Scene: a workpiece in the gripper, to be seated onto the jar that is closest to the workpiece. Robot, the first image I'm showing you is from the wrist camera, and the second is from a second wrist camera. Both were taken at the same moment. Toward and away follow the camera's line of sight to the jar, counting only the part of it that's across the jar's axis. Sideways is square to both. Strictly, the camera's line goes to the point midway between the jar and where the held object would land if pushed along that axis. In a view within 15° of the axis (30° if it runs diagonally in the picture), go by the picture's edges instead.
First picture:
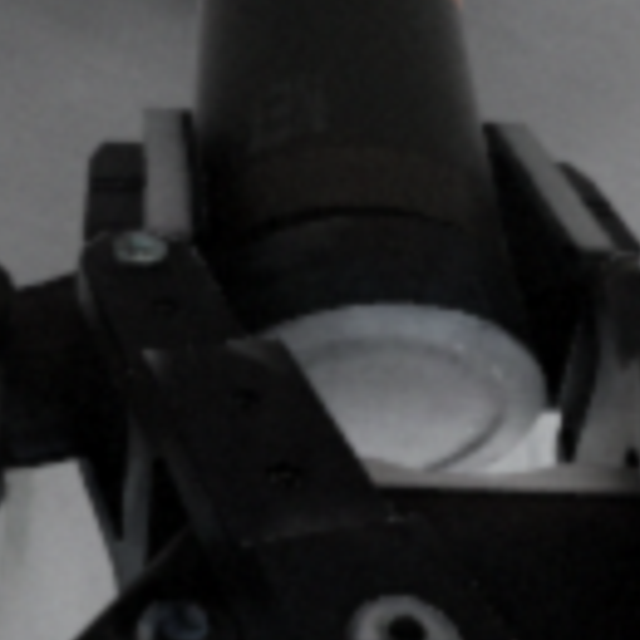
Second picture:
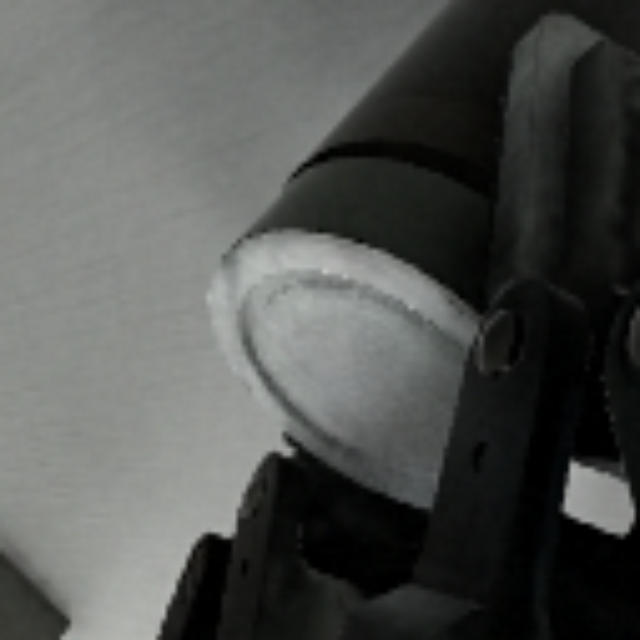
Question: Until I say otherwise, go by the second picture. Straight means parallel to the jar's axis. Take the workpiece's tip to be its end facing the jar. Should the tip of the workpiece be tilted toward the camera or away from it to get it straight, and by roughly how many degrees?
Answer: Away from the camera, 4.2°

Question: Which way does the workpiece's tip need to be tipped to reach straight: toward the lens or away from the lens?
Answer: Away from the lens, by 4.2°.

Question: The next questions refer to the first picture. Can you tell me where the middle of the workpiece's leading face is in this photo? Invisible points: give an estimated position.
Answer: (349, 325)

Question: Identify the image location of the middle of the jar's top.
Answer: (345, 316)

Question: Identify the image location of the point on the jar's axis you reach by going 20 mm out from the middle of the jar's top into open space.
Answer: (353, 461)

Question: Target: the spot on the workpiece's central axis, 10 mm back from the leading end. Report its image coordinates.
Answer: (360, 396)

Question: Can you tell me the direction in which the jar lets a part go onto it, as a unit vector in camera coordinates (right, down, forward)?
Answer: [0.05, -0.72, 0.69]

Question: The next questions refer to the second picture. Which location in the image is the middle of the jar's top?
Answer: (425, 288)

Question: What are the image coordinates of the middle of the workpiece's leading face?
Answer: (421, 303)

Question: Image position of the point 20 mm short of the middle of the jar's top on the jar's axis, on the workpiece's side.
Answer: (347, 418)

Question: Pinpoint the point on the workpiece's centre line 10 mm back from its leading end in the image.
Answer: (380, 366)

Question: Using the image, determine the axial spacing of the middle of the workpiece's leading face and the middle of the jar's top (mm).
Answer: 1.7

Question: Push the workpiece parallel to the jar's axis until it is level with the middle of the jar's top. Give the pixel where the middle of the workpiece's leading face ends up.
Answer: (427, 293)

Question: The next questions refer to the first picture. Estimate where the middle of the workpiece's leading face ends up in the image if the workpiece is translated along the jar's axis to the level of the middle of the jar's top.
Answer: (349, 313)

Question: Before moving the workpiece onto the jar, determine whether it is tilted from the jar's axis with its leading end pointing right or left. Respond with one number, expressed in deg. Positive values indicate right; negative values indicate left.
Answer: -4.2

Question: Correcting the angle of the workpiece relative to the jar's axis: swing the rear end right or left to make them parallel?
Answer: Left
